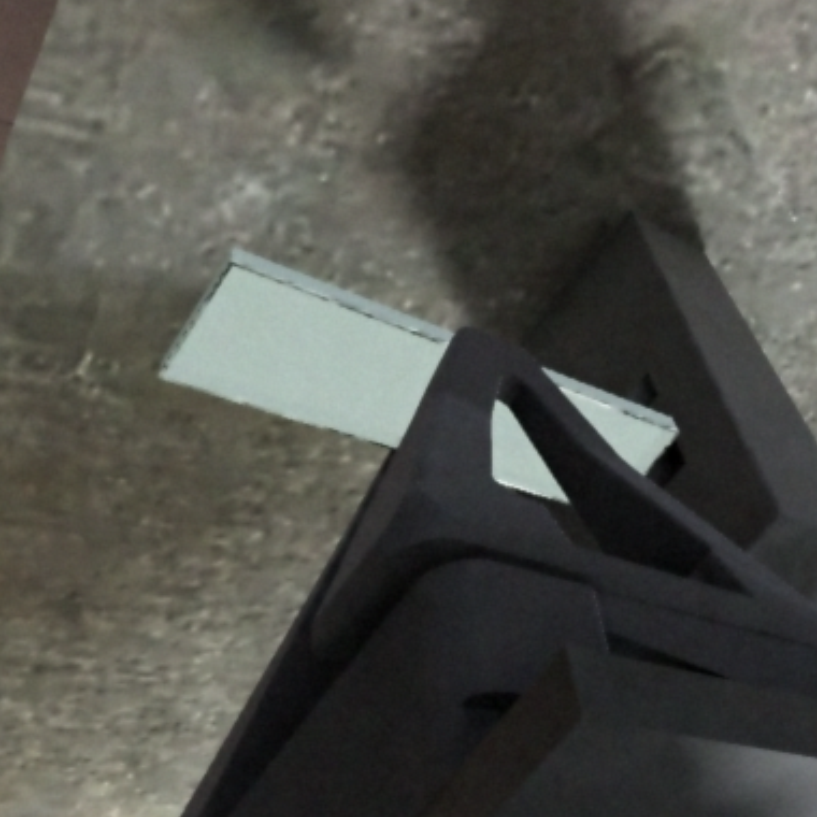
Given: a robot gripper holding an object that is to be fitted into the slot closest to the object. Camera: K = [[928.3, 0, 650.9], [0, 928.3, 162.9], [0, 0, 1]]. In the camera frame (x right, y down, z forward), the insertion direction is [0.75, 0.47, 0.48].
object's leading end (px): x=641, y=467
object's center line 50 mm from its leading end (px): x=439, y=397
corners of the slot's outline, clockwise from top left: x=674, y=434, x=685, y=463, x=602, y=557, x=593, y=526
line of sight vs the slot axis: 53.5°
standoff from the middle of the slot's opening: 1.6 mm
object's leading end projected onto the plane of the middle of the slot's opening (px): x=647, y=469
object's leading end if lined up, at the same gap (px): x=632, y=493
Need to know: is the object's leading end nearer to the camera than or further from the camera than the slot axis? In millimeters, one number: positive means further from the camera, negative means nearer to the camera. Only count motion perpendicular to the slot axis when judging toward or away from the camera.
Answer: 0.1
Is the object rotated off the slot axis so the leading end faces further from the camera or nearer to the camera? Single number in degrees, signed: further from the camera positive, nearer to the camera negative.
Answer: 0.2
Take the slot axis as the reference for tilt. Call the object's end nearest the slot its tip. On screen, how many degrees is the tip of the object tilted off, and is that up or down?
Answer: 2.5°, up
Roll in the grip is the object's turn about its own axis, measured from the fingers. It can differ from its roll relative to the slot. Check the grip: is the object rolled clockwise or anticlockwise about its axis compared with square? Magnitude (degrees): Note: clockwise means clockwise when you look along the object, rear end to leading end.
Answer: anticlockwise, 2.2°
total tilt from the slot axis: 2.5°
